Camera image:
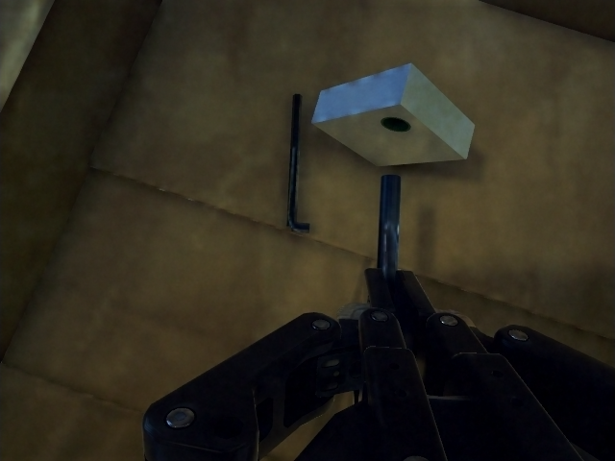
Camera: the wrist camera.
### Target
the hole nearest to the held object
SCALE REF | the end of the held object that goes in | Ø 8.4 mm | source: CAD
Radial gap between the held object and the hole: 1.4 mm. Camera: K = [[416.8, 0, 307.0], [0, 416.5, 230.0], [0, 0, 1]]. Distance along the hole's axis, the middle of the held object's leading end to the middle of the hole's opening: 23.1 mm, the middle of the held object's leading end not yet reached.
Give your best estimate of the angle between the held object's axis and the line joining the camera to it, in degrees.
76°
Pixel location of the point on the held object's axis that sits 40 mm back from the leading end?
[386, 273]
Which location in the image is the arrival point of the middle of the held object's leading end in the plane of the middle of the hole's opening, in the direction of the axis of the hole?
[404, 126]
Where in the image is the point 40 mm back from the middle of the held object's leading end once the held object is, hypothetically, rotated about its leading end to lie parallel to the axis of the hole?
[366, 269]
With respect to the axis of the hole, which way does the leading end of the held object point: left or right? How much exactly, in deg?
Left, 12°
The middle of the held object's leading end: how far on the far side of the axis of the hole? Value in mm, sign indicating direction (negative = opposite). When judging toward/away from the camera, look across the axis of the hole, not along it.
-0.4
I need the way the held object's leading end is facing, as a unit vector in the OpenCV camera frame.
[0.06, -0.99, 0.10]
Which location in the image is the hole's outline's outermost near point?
[397, 118]
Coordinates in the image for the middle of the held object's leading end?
[391, 176]
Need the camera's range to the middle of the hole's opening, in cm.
18.7 cm
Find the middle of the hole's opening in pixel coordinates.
[395, 124]
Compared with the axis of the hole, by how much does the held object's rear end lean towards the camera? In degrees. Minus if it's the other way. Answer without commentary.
-5
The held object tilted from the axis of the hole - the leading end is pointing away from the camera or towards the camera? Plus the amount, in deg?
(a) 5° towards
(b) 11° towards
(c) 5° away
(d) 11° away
a
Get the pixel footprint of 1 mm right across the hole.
2.4
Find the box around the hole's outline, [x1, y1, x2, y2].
[382, 118, 408, 130]
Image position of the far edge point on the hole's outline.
[394, 130]
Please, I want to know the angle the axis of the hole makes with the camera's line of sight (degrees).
64°
